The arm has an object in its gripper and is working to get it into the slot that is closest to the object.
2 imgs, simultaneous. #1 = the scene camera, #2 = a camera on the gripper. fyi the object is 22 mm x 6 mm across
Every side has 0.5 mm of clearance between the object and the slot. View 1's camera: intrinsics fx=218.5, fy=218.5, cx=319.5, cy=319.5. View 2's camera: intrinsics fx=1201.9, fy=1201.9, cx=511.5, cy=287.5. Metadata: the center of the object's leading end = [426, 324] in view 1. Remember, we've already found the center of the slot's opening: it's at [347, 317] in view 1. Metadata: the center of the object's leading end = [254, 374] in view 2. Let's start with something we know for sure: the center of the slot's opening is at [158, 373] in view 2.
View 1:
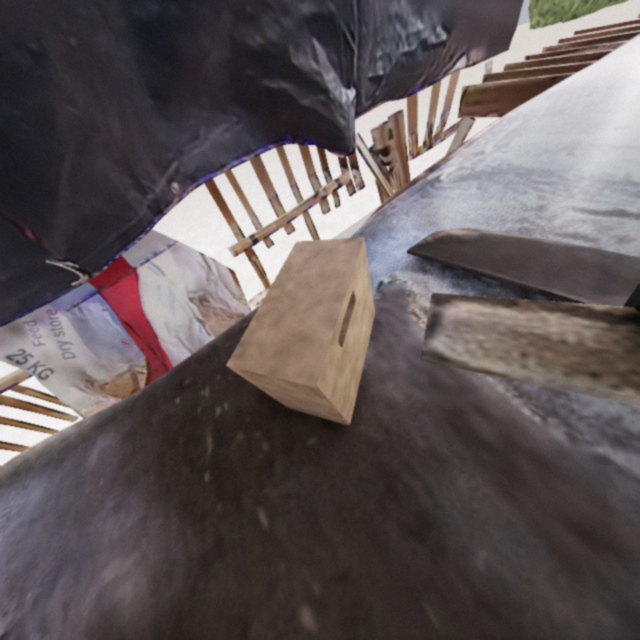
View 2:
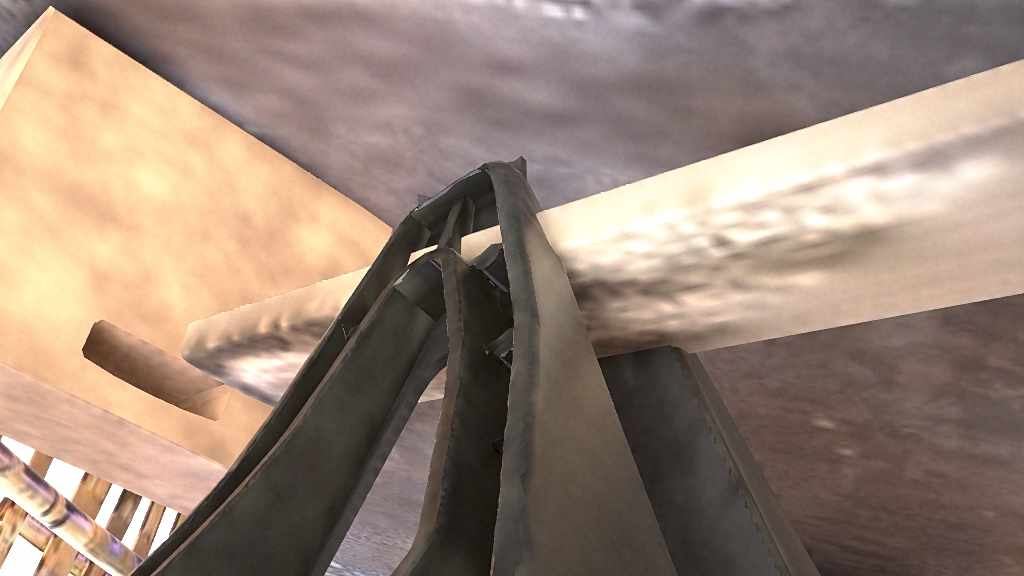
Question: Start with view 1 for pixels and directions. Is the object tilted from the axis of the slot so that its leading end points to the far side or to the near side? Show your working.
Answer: If it were straight, the object would be seen about 92° from end-on
It's seen about 89° from end-on
Its tail end leans 92 - 89 = 3° to the near side, so its leading end points to the far side
So: far side
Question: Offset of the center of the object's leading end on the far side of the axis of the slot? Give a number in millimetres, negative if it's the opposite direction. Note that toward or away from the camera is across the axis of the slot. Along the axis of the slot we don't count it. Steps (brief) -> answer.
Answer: View 1: leading end at [426, 324], slot at [347, 317]
View 2: leading end at [254, 374], slot at [158, 373]
Let g be the gap along the axis, d the offset away from view 1's camera, and s the offset downward in view 1
s ≈ 0.0 mm
In view 1 it looks 23.6 mm out along the axis: 0.96 g + 0.29 d = 23.6
In view 2 it looks 4.8 mm across the axis (down is positive): -0.98 d + 0.22 s = 4.8
Solving: g = 26.1 mm, d = -4.9 mm
So: -4.9
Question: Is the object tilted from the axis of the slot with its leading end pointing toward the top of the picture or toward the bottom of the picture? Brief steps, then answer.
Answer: Leading end at [426, 324]
30 mm back along its center line: [565, 343]
If it were straight, that would be at [562, 336]
The difference has a component of 6.1 px toward the bottom of the picture
At about 4.15 px/mm, that's 6.1 / 4.15 = 1.5 mm
Its tail end leans asin(1.5 / 30) = 3° that way, so its leading end points toward the top of the picture
So: up
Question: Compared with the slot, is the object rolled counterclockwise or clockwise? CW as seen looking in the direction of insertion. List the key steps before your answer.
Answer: Across its leading end, its midline runs from [420, 358] to [431, 295]
Matched to the slot, that would run from [421, 357] to [431, 297]
So it's rolled about 3° counterclockwise
So: counterclockwise
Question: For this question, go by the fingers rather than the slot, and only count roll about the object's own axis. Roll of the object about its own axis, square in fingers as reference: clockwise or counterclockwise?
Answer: counterclockwise
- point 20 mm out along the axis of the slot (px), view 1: [405, 322]
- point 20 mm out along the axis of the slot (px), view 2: [224, 346]
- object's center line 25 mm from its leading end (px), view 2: [374, 345]
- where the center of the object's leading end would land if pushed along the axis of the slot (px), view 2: [164, 406]
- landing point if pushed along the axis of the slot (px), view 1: [343, 317]
